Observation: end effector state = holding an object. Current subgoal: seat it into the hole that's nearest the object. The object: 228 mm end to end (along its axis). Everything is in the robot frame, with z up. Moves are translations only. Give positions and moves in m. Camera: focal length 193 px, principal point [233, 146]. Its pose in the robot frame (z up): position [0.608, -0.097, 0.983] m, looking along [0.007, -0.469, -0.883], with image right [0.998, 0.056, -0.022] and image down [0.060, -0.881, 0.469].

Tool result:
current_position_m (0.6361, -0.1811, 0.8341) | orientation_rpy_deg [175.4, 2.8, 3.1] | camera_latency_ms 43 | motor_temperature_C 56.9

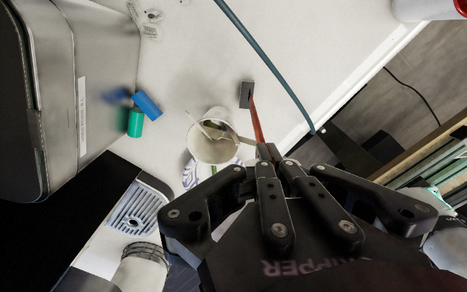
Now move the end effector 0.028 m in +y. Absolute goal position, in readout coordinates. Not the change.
(0.6361, -0.1531, 0.8341)
